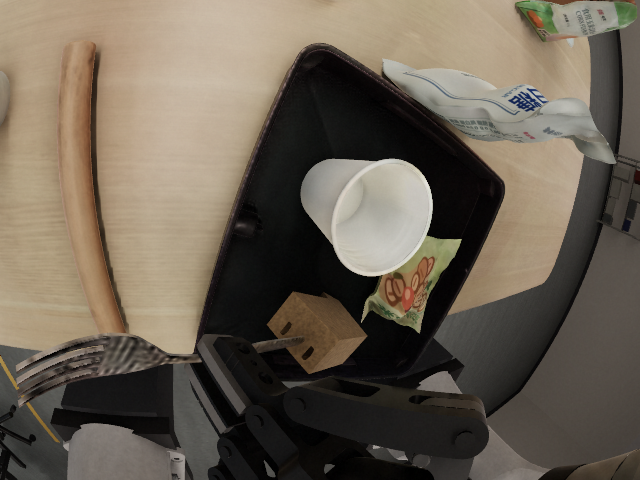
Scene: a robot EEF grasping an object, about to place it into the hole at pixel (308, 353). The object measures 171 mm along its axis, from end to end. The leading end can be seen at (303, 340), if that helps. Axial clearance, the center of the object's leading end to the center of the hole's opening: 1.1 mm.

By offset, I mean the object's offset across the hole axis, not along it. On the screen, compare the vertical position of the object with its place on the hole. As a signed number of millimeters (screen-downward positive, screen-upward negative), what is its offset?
-10 mm
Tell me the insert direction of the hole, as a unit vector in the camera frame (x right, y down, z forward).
[0.45, 0.27, 0.85]
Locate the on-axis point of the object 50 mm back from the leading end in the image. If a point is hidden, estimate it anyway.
(261, 348)
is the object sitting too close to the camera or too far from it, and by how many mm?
too far from the camera, 2 mm
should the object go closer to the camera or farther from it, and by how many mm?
closer to the camera, 2 mm
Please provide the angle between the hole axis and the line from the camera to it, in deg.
30°
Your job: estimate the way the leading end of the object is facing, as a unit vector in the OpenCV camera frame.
[0.41, 0.22, 0.88]
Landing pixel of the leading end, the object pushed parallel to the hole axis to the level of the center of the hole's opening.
(304, 340)
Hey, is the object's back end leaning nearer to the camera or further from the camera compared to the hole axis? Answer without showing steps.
Nearer
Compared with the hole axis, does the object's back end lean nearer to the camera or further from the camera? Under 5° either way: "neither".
neither
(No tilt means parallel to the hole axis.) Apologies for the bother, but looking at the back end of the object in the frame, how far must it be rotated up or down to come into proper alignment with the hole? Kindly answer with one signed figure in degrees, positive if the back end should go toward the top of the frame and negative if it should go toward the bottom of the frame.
+3°
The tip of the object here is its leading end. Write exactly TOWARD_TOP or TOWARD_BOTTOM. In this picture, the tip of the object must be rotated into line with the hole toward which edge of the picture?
TOWARD_BOTTOM
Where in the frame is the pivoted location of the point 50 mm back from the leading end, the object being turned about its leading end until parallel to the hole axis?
(257, 343)
